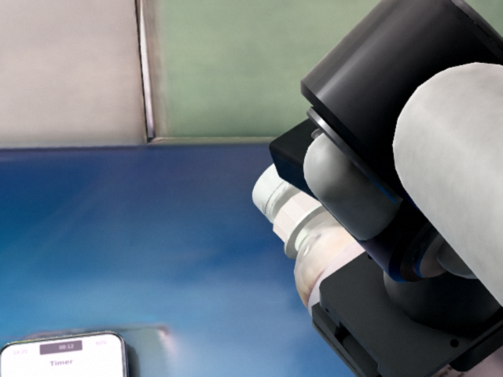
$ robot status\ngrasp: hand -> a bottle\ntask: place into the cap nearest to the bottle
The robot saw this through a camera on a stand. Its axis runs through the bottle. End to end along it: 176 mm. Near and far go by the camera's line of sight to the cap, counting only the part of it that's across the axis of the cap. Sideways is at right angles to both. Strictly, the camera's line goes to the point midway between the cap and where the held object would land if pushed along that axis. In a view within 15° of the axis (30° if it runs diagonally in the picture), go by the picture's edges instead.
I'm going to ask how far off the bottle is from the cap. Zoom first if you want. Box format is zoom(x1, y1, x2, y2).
zoom(220, 140, 370, 290)
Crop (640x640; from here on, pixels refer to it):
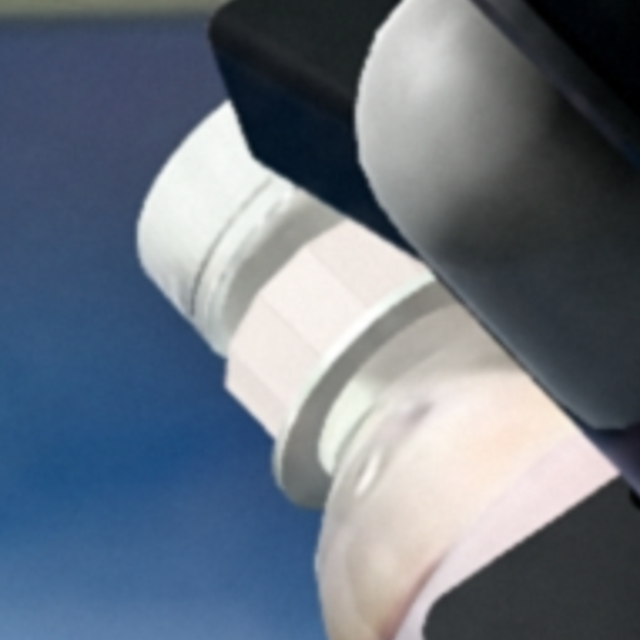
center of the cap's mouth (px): (329,251)
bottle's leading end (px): (325,306)
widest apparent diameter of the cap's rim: 269 px
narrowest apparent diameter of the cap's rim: 119 px
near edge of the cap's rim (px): (287,206)
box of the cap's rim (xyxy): [224, 150, 434, 351]
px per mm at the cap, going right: 7.8
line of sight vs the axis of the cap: 64°
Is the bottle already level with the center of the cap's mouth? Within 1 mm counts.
no
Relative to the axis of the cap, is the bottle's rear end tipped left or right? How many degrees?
2° right
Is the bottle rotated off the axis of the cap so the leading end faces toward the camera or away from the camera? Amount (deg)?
1° away
